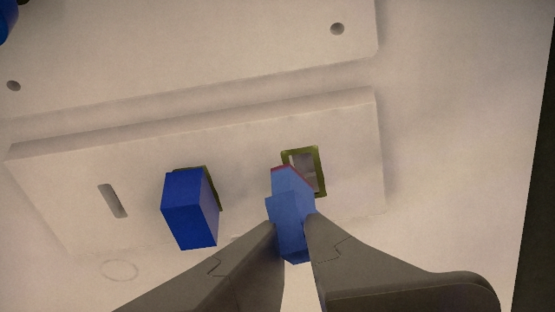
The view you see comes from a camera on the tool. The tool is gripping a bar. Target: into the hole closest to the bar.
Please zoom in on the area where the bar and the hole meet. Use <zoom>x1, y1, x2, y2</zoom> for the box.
<zoom>190, 102, 400, 312</zoom>
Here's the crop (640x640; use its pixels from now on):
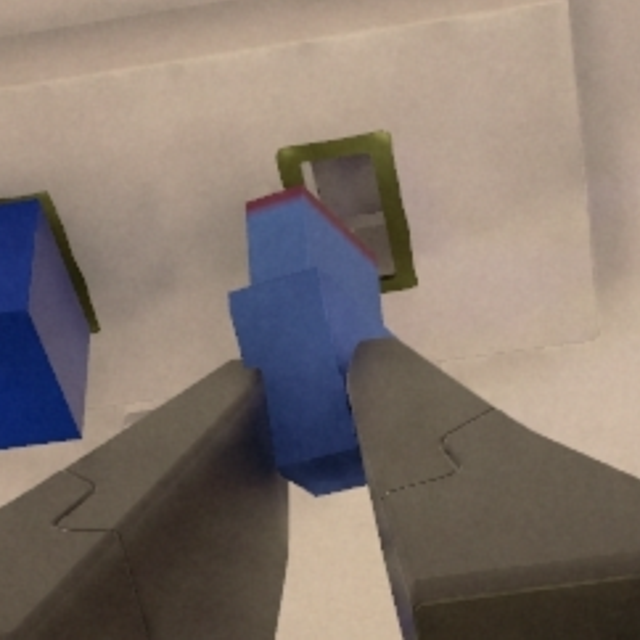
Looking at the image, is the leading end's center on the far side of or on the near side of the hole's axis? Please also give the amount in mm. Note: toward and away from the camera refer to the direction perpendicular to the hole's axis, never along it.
Near side, 4.3 mm
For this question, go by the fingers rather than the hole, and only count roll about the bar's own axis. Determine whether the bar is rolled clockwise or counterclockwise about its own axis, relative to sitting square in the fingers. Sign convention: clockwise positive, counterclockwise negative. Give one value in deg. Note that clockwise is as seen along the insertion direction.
-16.1
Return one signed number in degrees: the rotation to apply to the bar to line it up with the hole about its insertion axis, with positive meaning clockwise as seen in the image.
16.6
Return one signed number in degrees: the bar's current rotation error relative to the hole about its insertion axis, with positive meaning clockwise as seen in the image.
-16.6
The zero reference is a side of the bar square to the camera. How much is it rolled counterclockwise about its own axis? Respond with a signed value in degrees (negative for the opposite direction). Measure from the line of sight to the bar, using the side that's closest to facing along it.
22.9
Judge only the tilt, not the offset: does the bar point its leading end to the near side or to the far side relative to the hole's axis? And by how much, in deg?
Near side, 16.0 degrees
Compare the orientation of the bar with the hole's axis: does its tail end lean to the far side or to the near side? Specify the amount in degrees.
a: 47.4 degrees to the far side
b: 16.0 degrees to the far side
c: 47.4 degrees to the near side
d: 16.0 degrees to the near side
b
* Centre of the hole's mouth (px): (349, 222)
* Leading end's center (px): (312, 230)
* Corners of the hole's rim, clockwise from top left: (298, 162), (371, 151), (397, 279), (329, 288)
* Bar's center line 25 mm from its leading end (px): (335, 461)
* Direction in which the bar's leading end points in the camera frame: [-0.07, -0.86, 0.51]
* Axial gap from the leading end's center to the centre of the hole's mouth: 5.0 mm
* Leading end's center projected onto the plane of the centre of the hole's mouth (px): (311, 195)
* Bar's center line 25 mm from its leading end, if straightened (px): (322, 425)
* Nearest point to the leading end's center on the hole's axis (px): (352, 257)
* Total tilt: 16.1 degrees
